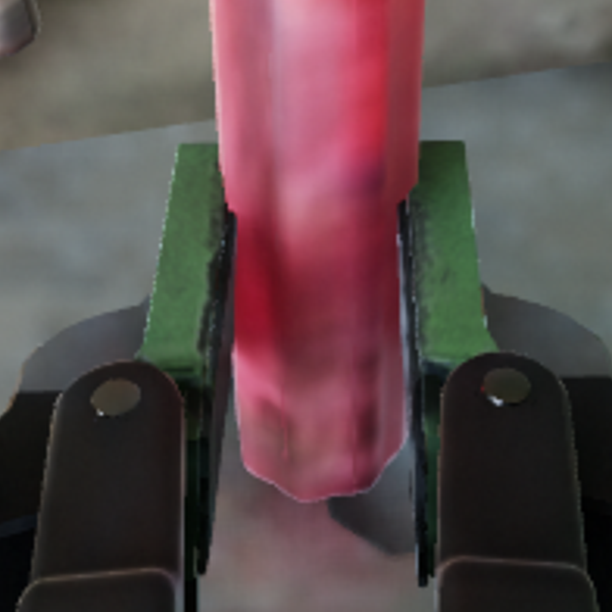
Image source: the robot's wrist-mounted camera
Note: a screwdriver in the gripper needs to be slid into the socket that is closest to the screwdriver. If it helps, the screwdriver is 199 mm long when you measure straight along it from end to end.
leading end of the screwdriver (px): (321, 437)
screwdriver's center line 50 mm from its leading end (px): (314, 155)
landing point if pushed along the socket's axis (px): (323, 467)
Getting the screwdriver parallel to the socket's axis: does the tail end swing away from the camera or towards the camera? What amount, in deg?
towards, 8°
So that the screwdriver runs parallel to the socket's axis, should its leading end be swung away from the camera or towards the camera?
away
